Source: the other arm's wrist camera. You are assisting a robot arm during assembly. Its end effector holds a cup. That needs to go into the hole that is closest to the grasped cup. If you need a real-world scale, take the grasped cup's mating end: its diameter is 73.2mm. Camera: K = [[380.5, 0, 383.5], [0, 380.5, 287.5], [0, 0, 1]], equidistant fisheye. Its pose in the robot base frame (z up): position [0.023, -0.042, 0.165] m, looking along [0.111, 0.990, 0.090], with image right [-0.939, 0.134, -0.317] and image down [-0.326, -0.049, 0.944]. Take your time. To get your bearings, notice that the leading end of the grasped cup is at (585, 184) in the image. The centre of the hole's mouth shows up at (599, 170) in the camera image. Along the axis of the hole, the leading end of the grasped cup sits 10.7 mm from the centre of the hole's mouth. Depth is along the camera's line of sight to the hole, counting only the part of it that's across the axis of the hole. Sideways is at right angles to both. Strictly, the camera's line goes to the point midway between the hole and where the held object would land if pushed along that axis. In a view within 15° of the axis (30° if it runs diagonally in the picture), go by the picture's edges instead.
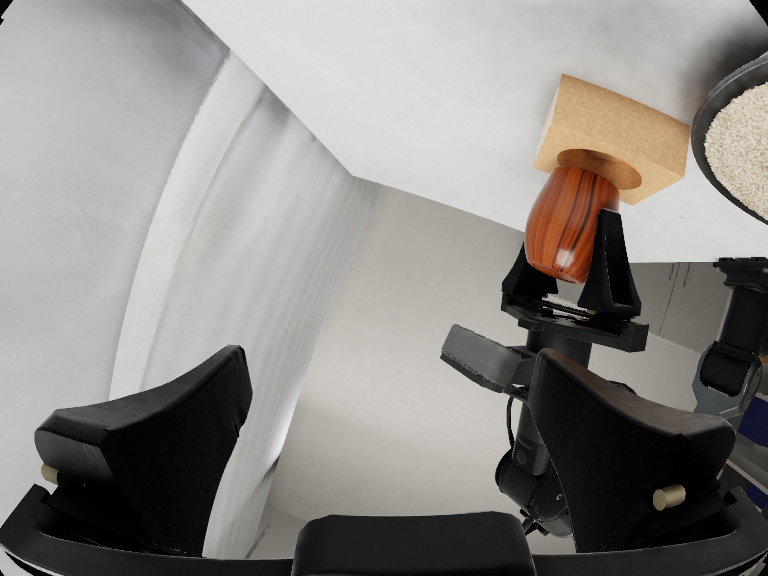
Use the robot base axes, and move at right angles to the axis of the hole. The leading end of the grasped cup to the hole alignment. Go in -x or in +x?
-x
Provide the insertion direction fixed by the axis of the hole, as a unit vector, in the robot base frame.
[0.00, 0.00, -1.00]
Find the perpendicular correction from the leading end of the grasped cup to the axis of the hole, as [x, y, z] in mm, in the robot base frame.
[-3.5, -15.8, 0.0]
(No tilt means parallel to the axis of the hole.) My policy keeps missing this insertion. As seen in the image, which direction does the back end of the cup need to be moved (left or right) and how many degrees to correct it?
Right, 3 degrees
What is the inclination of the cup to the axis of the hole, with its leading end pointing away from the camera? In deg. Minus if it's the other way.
4
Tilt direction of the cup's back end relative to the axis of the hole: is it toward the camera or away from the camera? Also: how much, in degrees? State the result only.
Toward, 4 degrees
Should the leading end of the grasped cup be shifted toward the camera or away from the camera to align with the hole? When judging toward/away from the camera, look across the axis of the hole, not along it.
Toward
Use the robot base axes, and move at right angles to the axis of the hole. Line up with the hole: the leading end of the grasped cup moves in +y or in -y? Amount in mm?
-y, 15.8 mm
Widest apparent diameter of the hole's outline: 89 px
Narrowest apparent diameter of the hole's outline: 33 px
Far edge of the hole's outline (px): (595, 184)
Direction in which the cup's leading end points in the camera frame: [0.39, -0.92, -0.06]
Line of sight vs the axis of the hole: 68 degrees
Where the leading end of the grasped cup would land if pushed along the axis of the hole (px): (588, 173)
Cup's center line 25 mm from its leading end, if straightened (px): (578, 211)
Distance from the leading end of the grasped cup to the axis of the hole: 16.2 mm
